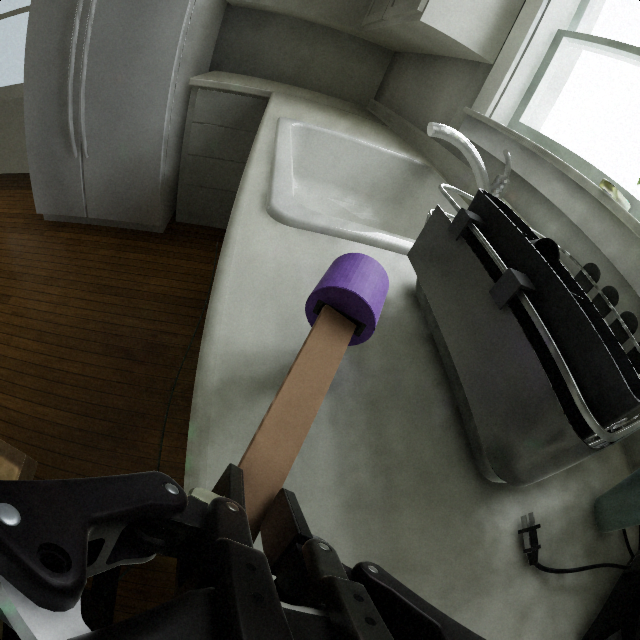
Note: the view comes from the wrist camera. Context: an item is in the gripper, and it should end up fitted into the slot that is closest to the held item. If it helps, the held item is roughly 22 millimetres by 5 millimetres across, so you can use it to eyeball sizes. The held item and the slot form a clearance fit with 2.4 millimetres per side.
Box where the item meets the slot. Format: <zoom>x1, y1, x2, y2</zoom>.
<zoom>250, 240, 420, 410</zoom>
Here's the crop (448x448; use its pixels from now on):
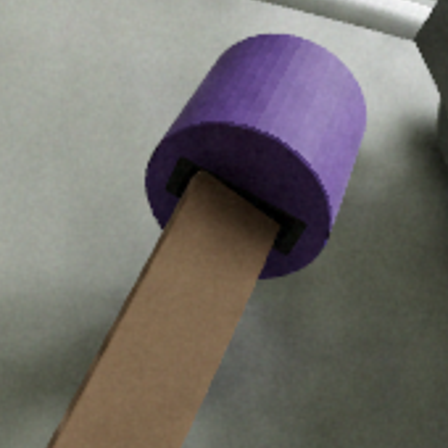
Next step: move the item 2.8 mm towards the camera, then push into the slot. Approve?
No. That move goes the wrong way. Swing the item's rear end 13 deg towards the camera, pivoting on its leading end. Roll it 14 deg counterclockwise, as seen from its rear end. Shift the item 2.8 mm away from the camera. Then push it straight in.
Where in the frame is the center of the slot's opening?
(234, 206)
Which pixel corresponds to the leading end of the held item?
(236, 201)
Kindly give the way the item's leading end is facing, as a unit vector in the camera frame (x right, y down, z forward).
[0.39, -0.74, 0.55]
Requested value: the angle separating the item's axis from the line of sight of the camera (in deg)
54 deg
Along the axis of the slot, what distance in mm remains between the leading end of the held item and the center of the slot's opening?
1.4 mm
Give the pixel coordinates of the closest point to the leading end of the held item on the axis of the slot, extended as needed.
(233, 210)
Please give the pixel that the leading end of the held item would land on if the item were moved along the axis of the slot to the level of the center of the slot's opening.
(238, 198)
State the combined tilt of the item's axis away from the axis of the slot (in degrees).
13 deg
